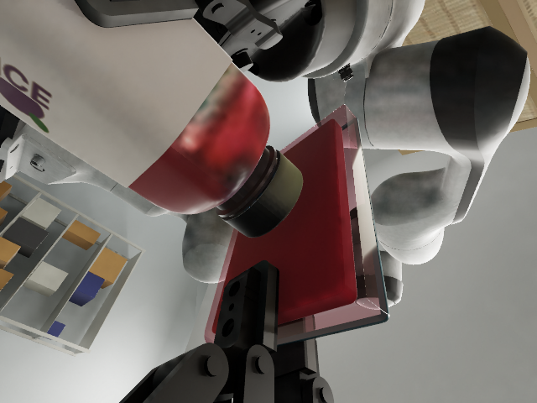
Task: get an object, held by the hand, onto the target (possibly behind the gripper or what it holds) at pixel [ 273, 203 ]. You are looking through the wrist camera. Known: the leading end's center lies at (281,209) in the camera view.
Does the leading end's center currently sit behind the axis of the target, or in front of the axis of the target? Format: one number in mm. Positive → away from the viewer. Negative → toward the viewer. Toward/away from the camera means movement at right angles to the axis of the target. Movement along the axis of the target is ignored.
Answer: +1.7

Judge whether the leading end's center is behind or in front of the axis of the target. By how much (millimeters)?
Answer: behind, 1.7 mm

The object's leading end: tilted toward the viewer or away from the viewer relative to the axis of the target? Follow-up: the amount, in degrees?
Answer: 0°

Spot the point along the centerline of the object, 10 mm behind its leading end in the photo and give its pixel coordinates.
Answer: (294,220)

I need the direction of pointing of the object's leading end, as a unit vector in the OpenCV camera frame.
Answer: [-0.70, -0.57, -0.43]

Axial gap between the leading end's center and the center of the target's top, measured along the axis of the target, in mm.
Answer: 7.0 mm

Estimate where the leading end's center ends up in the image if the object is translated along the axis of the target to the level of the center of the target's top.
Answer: (272,202)
